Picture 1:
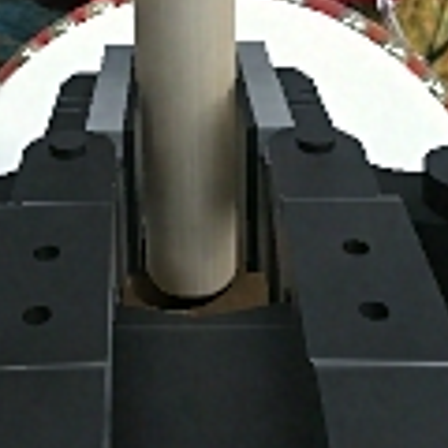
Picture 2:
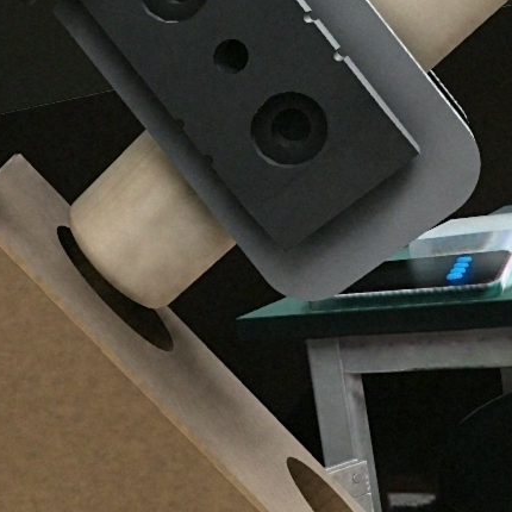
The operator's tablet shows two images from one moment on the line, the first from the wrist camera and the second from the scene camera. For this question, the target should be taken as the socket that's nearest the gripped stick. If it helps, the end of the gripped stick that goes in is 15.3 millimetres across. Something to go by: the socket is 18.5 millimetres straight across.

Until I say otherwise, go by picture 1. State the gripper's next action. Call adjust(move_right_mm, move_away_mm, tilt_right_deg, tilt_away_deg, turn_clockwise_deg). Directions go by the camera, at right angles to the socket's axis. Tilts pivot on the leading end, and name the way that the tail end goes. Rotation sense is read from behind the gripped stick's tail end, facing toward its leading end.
adjust(-1.7, 2.5, -6, 1, 0)
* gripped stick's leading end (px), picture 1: (191, 270)
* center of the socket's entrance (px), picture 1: (181, 272)
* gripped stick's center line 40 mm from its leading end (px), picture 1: (185, 56)
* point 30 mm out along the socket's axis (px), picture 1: (159, 118)
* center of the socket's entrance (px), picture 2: (115, 287)
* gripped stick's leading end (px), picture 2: (112, 262)
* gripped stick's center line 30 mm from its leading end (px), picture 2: (324, 60)
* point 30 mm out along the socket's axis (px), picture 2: (327, 93)
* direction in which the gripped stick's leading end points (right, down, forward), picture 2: [-0.66, 0.63, 0.40]
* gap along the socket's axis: 2.0 mm
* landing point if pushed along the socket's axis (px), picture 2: (98, 274)
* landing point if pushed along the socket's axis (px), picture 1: (192, 280)

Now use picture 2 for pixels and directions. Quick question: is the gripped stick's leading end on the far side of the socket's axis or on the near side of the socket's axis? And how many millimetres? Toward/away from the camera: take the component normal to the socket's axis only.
near side, 1.8 mm

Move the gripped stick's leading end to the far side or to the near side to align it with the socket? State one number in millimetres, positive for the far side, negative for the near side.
1.8

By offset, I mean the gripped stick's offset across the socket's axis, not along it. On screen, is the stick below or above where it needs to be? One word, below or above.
above
